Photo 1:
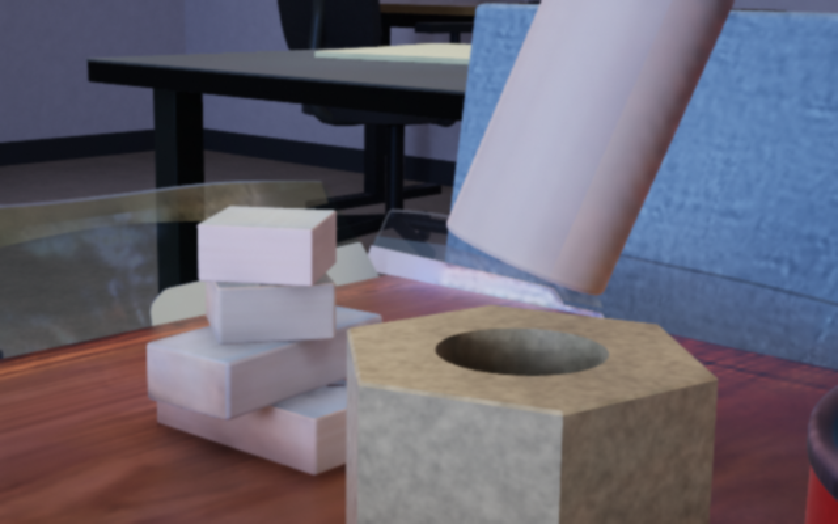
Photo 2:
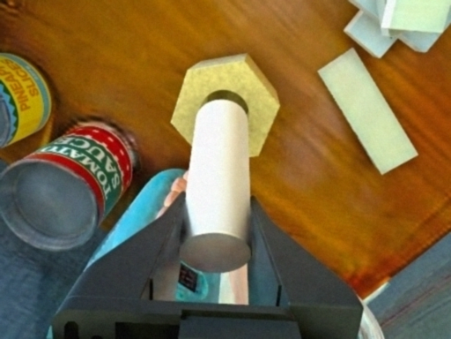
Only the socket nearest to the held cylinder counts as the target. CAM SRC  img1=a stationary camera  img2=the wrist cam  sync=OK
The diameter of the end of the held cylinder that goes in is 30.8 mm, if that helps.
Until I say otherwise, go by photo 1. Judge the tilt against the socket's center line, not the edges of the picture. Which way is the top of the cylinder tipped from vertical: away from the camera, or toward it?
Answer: away
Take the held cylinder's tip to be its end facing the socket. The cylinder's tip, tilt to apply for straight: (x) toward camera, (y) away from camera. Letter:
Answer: y
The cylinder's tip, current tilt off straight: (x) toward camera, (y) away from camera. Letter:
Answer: x
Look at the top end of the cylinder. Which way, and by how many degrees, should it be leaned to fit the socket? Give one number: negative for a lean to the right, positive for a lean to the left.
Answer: +22°
